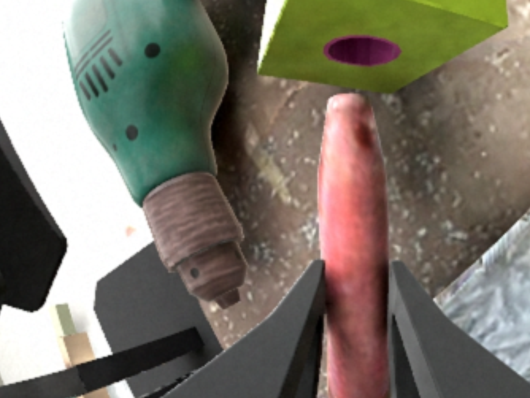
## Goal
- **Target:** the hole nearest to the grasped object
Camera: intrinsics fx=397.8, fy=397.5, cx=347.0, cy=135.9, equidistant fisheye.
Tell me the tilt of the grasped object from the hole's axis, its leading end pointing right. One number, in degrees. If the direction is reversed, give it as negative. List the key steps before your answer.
Leading end at (348, 99)
50 mm back along its center line: (353, 270)
If it were straight, that would be at (339, 269)
The difference has a component of 14.2 px right
At about 3.5 px/mm, that's 14.2 / 3.5 = 4.1 mm
Its tail end leans asin(4.1 / 50) = 5° that way, so its leading end points left
So: -5
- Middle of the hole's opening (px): (361, 52)
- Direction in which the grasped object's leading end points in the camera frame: [-0.03, -0.98, 0.18]
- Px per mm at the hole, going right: 3.2
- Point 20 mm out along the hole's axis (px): (358, 114)
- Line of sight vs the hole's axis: 68°
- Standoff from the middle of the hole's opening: 15.5 mm
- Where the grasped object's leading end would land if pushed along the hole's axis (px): (351, 51)
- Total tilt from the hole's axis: 5°
